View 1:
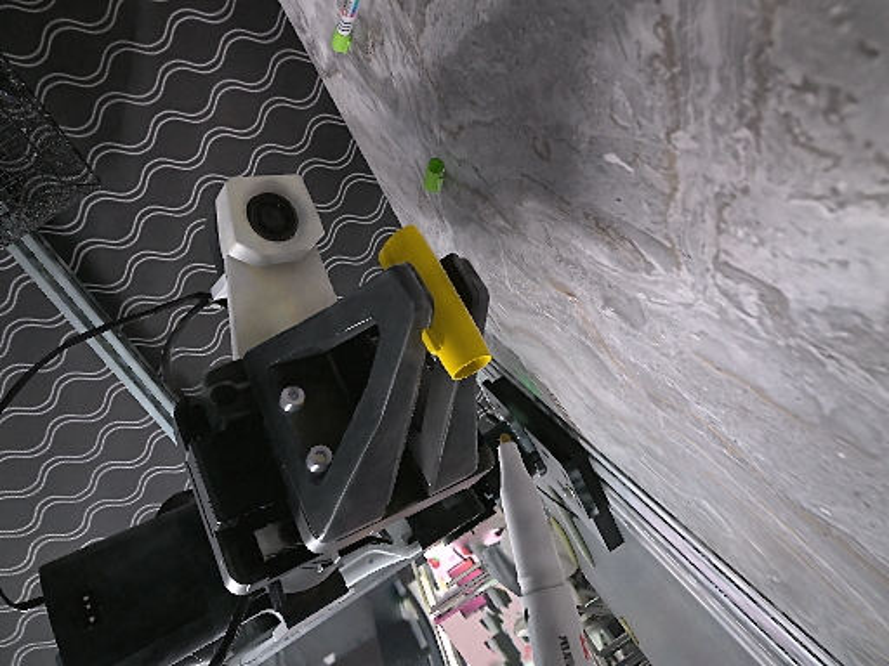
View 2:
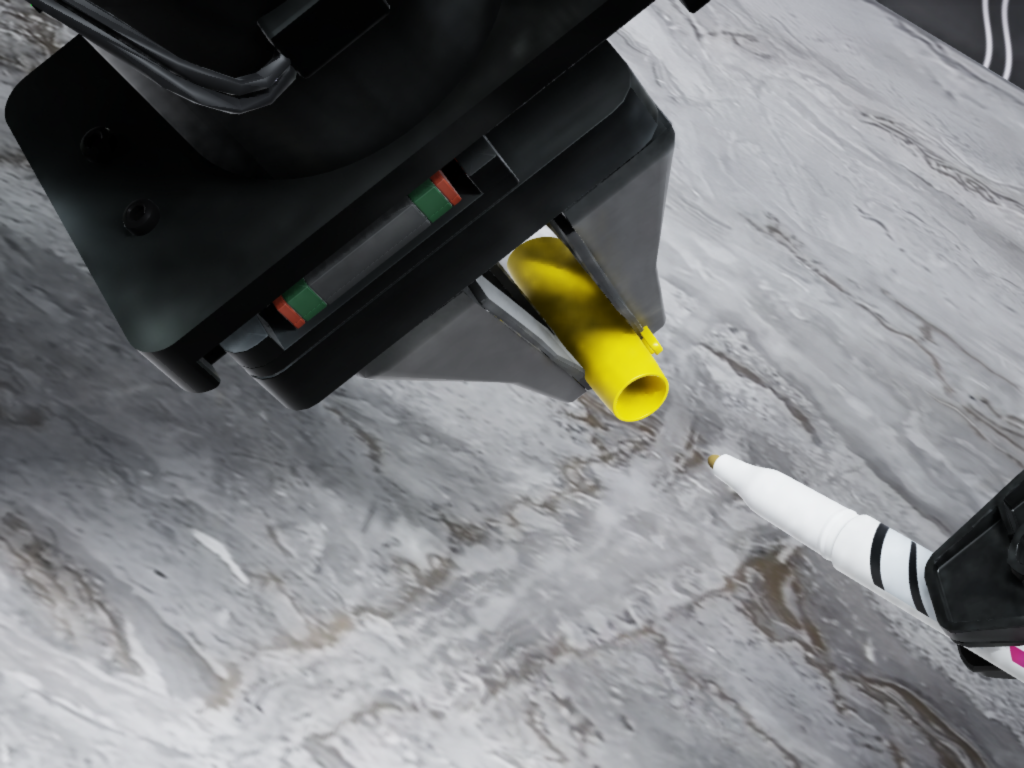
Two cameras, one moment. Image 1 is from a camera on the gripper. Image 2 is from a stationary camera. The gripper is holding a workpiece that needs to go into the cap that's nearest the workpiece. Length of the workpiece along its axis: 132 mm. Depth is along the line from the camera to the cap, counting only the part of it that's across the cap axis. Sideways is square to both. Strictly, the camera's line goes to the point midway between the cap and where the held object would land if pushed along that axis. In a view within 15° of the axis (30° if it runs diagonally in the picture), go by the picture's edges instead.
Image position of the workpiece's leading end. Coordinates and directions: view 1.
(503, 433)

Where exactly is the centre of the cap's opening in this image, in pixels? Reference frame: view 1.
(472, 367)

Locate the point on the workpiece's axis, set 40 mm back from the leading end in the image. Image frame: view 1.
(556, 636)

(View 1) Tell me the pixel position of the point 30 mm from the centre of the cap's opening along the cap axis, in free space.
(538, 481)

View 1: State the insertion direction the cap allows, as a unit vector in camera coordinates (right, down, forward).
[-0.46, -0.82, 0.34]

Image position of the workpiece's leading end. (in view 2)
(709, 457)

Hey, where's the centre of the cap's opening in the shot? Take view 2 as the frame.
(641, 397)

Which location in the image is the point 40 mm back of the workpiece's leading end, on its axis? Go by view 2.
(888, 563)

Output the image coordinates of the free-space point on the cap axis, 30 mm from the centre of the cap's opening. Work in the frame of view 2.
(726, 513)

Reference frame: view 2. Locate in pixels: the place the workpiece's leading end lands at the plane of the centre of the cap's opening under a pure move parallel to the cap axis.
(659, 391)

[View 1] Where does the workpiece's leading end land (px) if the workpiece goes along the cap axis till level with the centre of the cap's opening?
(465, 367)

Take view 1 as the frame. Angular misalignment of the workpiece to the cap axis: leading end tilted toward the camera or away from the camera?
away

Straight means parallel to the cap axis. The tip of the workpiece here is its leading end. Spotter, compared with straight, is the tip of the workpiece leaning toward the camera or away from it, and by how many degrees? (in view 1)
Away from the camera, 11.4°

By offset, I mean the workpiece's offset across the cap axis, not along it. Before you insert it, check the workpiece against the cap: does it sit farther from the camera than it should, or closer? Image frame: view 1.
Closer

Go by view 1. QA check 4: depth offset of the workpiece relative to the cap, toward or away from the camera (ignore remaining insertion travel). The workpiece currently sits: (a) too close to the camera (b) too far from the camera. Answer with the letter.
a

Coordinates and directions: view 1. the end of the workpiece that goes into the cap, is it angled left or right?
right

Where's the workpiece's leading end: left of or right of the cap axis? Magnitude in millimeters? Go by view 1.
left, 1.3 mm
